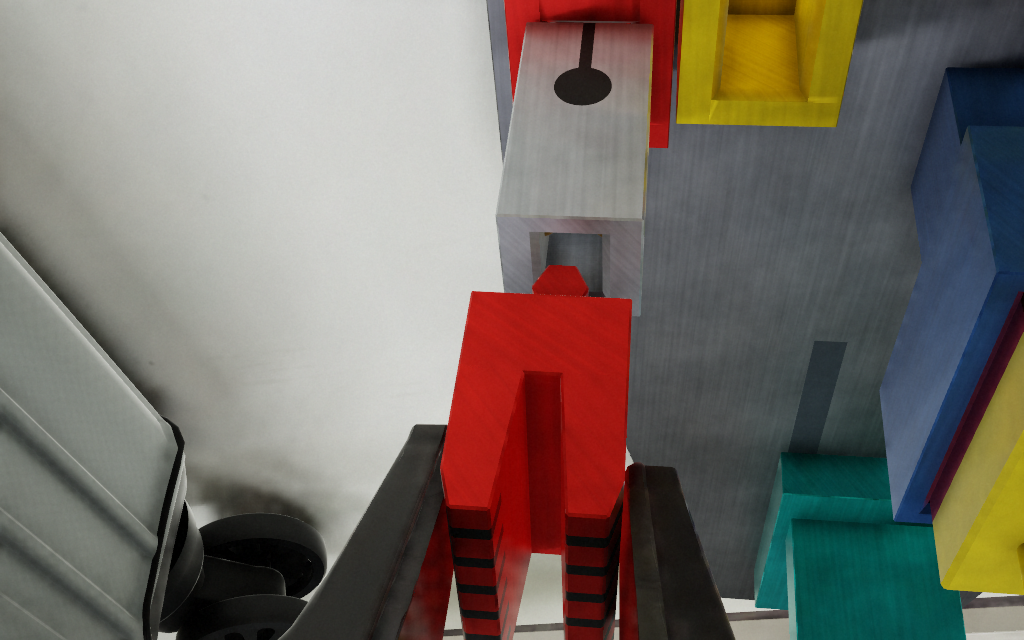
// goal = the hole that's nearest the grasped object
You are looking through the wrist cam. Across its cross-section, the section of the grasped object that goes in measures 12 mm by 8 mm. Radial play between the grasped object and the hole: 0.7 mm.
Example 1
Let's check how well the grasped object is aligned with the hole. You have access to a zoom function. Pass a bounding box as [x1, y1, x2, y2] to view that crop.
[370, 150, 820, 600]
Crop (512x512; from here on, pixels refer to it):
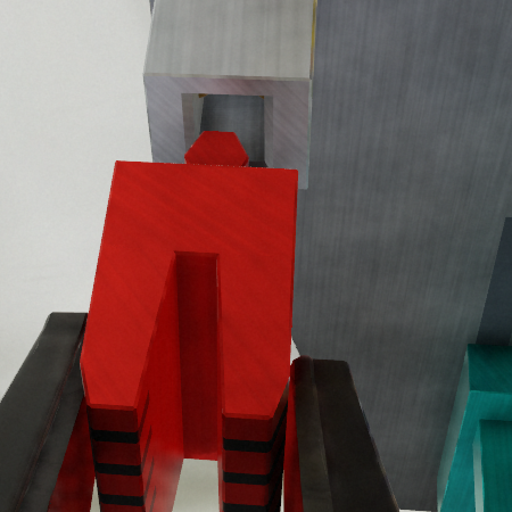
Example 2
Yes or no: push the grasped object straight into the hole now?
No. Swing the grasped object's tail end 5° farther from the camera, pivoting on its leading end. Shift the grasped object 0.8 mm right and 2.4 mm closer to the camera. Then slide it straight in.
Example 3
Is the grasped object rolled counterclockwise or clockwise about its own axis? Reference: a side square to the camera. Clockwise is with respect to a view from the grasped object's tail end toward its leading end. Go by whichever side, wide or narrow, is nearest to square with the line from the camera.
counterclockwise
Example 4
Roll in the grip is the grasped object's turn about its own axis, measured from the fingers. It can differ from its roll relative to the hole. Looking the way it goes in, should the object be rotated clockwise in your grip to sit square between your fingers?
Yes
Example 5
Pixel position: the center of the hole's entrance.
(228,134)
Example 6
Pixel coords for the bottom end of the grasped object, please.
(219,162)
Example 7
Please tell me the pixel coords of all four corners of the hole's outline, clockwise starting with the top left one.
(185,95), (268,99), (268,171), (190,168)
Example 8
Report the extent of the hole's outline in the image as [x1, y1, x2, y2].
[185, 95, 268, 171]
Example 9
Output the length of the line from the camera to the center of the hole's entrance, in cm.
16.8 cm
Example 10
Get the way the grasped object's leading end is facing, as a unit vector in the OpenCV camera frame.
[0.10, -0.73, 0.67]
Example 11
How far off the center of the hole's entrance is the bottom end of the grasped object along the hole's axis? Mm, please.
2.8 mm
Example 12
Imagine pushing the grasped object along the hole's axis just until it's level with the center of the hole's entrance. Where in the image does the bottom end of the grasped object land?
(220,146)
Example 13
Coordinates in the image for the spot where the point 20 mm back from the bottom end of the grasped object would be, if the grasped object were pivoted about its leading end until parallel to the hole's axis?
(205,290)
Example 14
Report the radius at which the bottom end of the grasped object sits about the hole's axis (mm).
2.6
